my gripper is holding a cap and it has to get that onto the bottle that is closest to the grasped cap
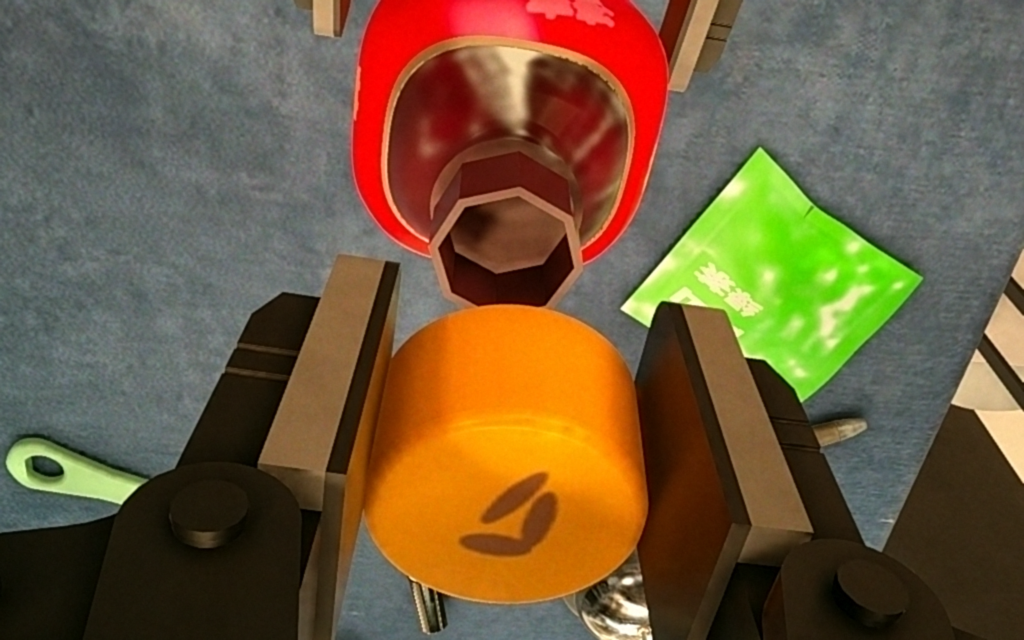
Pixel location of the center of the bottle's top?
[506, 258]

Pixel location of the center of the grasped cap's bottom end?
[507, 404]

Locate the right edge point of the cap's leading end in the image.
[635, 406]

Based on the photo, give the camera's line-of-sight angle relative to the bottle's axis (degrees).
29

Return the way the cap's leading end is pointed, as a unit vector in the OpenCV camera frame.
[0.01, -0.61, 0.79]

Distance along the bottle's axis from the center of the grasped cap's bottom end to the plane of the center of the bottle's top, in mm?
43.0 mm

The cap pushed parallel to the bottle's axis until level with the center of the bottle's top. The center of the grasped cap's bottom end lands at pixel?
[508, 235]

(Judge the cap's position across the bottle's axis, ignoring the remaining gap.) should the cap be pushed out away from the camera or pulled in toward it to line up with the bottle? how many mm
pushed out away from the camera, 4.0 mm

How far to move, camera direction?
4.0 mm away from the camera.

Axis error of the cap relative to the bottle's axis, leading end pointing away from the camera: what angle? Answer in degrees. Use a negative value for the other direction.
-5

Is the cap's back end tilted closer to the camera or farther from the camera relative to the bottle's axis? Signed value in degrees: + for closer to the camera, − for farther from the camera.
-5

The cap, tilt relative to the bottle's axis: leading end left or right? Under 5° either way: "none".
none

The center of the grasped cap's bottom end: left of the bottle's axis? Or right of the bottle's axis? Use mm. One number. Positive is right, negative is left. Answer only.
0.2

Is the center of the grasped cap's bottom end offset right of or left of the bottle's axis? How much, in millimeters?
0.2 mm right

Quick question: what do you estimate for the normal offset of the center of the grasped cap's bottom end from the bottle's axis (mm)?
4.0
